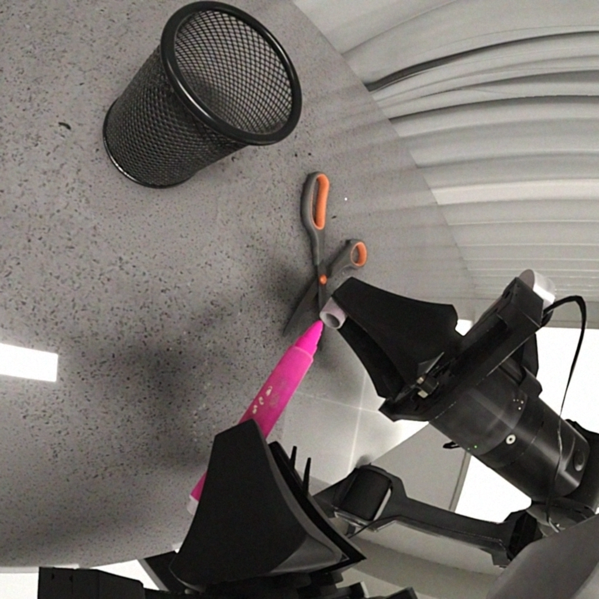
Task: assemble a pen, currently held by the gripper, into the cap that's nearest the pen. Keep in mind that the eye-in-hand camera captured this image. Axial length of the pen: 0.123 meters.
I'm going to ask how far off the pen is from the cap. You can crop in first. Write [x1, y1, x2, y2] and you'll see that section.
[270, 260, 370, 360]
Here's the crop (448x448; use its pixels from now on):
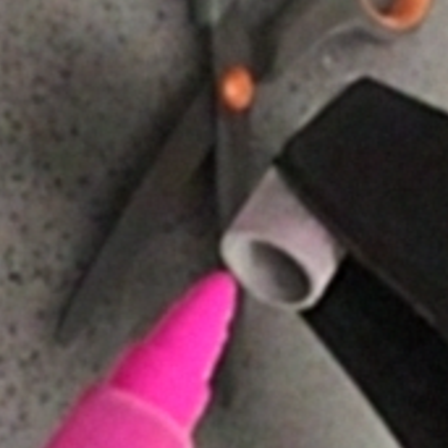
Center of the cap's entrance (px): (270, 271)
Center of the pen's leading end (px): (226, 275)
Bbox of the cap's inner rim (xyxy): [230, 238, 312, 303]
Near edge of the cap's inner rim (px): (285, 250)
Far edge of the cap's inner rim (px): (257, 291)
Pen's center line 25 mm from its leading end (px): (136, 424)
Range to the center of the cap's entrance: 18.0 cm
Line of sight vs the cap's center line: 57.4 degrees
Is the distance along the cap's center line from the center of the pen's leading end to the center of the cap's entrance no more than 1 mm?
No
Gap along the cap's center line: 7 mm
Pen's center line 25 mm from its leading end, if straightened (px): (127, 422)
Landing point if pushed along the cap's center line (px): (250, 239)
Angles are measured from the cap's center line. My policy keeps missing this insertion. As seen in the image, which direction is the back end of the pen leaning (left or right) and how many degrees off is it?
Right, 2.3 degrees
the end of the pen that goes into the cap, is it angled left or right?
left
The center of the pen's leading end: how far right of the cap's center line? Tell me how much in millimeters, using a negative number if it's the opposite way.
-5
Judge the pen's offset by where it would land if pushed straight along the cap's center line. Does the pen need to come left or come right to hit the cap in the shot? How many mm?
Right, 5 mm
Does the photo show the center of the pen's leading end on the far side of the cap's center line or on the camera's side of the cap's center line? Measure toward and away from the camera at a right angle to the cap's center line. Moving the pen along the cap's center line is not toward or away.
Camera's side
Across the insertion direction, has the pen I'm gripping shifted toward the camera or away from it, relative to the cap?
It has shifted toward the camera.
